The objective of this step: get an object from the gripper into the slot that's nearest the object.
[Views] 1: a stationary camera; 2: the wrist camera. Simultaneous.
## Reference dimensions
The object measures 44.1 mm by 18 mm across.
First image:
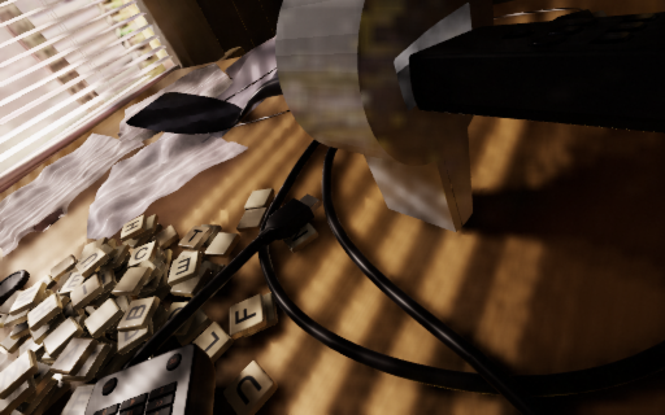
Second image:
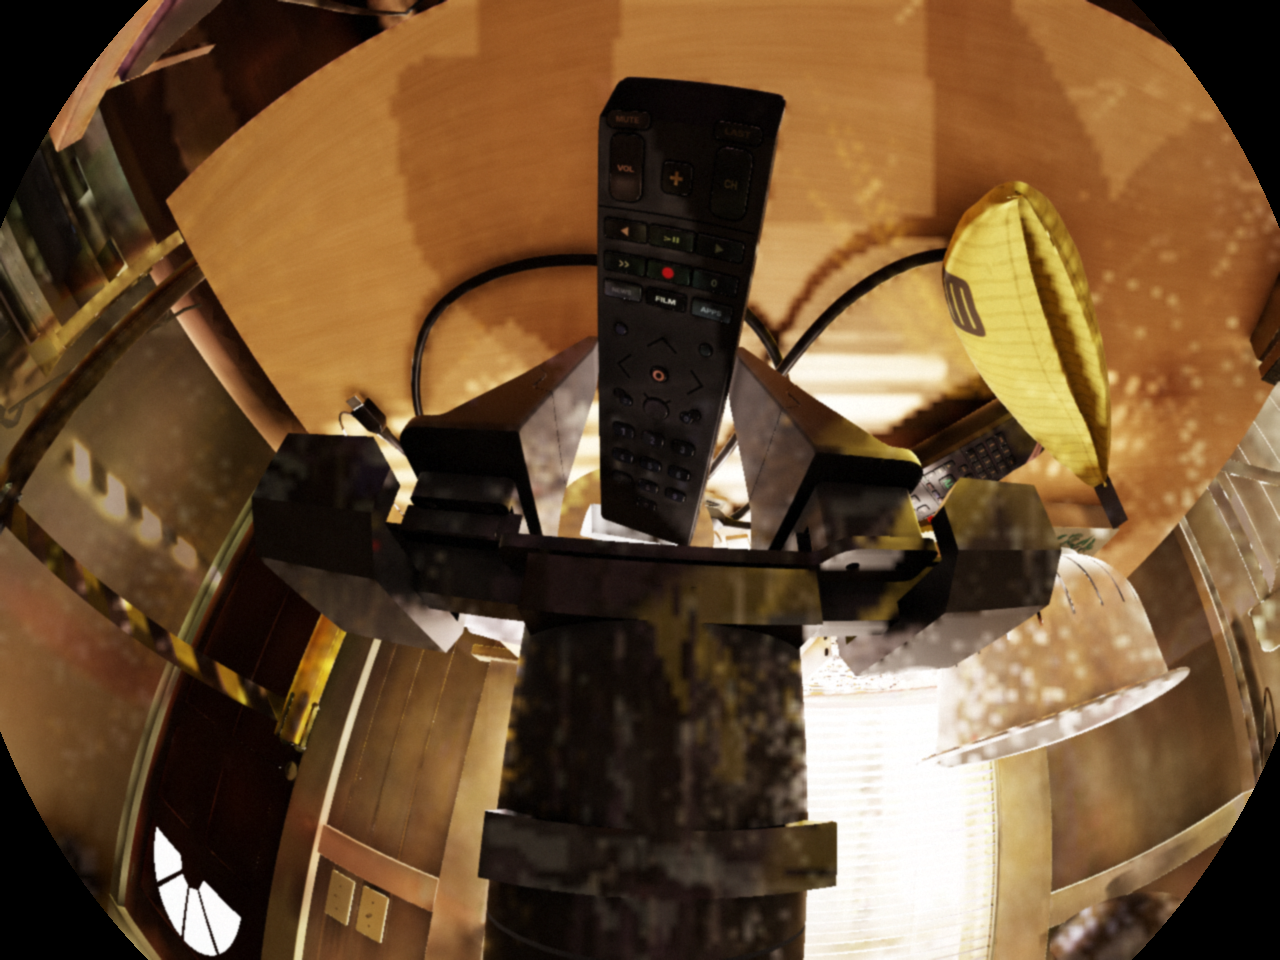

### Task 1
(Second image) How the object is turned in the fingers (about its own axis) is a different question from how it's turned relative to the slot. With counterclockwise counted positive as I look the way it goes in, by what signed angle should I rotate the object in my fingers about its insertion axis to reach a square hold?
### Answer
18°

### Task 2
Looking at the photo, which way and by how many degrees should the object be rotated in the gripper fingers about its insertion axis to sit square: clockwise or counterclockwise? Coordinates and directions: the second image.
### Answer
counterclockwise, 18°

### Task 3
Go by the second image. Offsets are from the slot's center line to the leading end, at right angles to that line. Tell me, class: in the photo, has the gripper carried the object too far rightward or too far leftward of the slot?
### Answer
It has carried it too far rightward.

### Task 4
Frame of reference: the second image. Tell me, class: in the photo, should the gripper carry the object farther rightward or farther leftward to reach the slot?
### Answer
It should carry it farther leftward.

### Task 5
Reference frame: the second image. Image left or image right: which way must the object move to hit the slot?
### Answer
Image left

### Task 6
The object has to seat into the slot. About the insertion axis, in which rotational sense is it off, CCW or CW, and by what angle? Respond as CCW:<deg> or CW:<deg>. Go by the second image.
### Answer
CW:12
